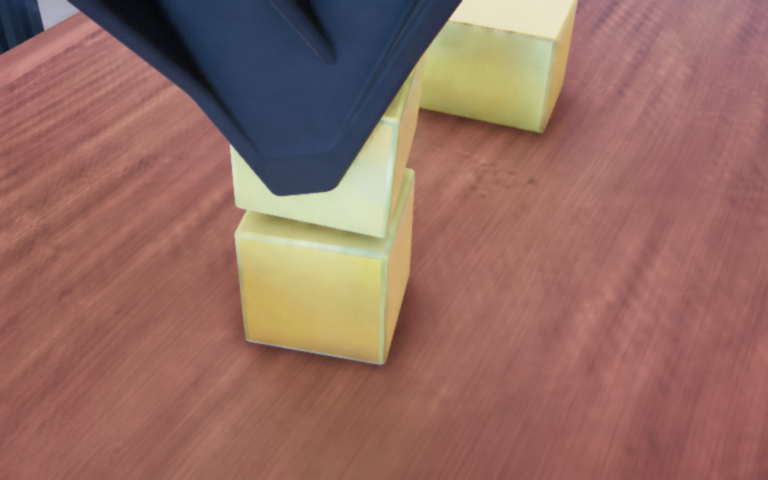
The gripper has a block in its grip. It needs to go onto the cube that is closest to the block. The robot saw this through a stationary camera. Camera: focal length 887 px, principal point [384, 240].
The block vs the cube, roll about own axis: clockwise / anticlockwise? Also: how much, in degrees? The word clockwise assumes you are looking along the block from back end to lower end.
0 degrees

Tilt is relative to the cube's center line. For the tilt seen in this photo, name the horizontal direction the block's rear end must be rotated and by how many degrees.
Left, 2°

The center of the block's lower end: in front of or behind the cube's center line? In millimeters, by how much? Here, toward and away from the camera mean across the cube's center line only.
behind, 2.6 mm

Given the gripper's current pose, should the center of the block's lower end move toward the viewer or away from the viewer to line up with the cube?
toward

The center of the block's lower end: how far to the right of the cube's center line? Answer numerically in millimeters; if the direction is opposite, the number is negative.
0.2

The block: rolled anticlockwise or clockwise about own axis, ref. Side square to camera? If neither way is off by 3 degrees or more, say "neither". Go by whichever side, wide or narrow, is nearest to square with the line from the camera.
clockwise

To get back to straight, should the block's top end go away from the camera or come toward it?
Away

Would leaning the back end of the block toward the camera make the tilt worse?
Yes
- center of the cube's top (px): [329, 198]
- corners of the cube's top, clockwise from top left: [277, 148], [416, 166], [389, 257], [231, 233]
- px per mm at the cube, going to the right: 5.1
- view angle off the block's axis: 43 degrees
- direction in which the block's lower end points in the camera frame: [-0.07, 0.62, 0.78]
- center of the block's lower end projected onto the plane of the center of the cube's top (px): [330, 190]
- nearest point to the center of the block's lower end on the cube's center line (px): [328, 173]
